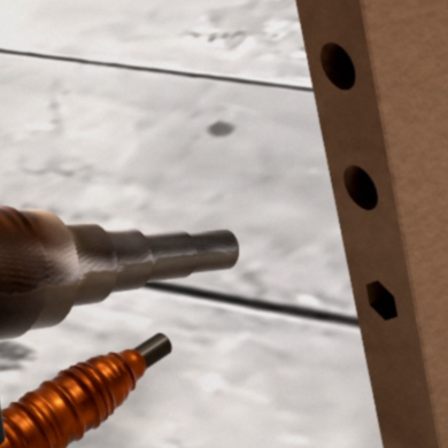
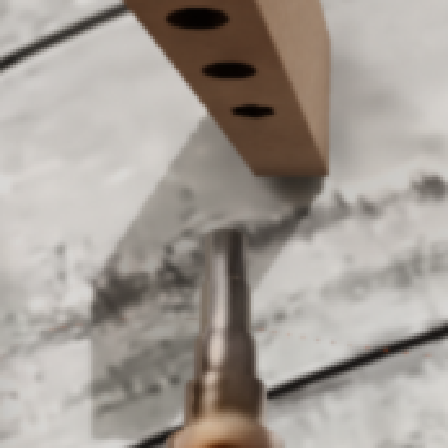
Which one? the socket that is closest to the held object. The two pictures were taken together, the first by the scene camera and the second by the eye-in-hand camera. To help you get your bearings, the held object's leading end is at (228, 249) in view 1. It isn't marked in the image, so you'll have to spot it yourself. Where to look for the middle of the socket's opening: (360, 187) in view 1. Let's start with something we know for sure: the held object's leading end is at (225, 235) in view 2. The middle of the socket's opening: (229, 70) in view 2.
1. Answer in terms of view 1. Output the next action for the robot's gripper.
Tilt the held object's tail end 17 degrees down in the image and 18 degrees away from the camera, pivoting on its leading end. Shift the held object 1.8 mm down in the image and 1.8 mm away from the camera. Then push it straight in.
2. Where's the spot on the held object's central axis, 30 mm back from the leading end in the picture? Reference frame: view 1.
(58, 266)
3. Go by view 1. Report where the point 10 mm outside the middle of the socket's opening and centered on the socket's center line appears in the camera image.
(312, 215)
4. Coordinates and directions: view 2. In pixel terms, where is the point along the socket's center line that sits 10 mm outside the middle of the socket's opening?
(227, 133)
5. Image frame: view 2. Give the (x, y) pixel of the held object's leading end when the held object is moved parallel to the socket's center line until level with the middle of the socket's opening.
(229, 64)
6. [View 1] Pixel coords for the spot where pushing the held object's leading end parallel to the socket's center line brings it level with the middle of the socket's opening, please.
(360, 174)
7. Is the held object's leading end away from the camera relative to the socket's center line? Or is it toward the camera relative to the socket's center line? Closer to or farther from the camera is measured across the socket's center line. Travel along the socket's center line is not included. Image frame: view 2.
Toward
